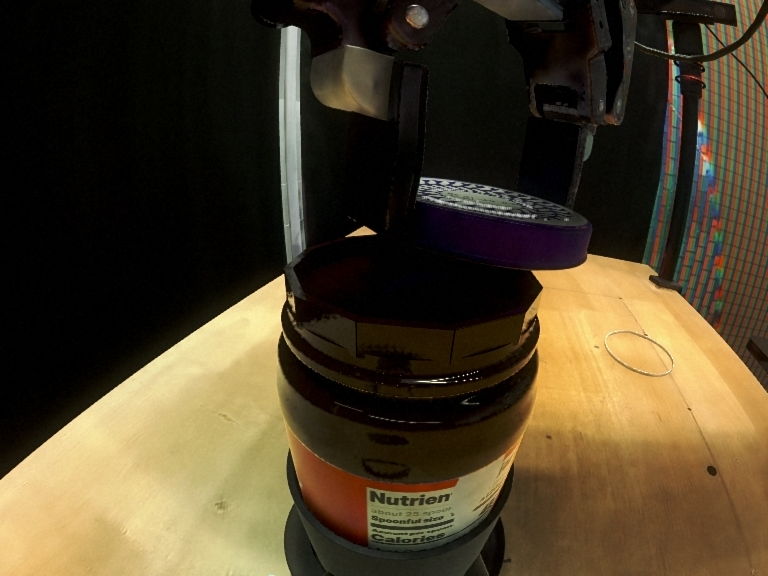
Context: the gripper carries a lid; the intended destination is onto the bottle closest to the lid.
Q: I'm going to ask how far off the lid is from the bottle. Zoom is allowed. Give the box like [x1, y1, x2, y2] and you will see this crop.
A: [200, 0, 660, 460]
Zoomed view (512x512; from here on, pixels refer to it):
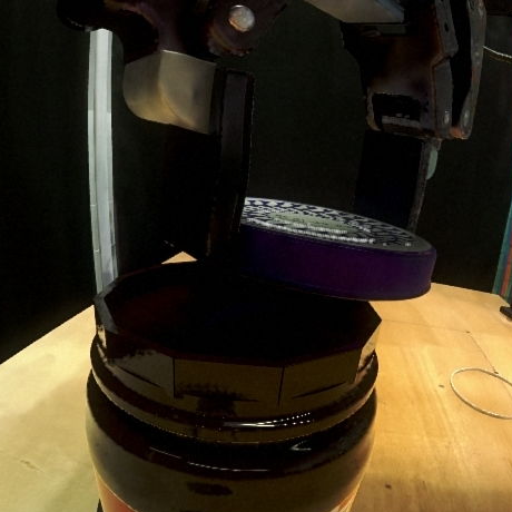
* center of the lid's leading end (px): [307, 252]
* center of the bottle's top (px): [238, 294]
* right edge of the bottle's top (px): [378, 309]
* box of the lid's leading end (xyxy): [180, 224, 429, 302]
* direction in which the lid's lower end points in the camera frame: [-0.10, 0.90, 0.43]
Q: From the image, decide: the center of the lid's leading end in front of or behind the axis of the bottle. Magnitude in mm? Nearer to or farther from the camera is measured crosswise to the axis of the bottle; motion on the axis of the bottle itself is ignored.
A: 24.4 mm behind
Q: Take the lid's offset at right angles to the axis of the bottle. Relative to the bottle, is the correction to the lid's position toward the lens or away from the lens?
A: Toward the lens
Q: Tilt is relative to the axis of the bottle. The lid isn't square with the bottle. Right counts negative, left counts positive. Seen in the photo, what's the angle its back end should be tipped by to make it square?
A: 4.3°
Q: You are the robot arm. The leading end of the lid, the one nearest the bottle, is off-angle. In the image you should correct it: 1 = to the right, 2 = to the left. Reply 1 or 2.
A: 1
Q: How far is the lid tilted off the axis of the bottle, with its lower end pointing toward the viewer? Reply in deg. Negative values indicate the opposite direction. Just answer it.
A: -0.9
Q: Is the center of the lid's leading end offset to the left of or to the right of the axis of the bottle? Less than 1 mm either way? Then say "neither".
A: right
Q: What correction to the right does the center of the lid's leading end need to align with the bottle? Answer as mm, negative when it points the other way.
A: -15.5
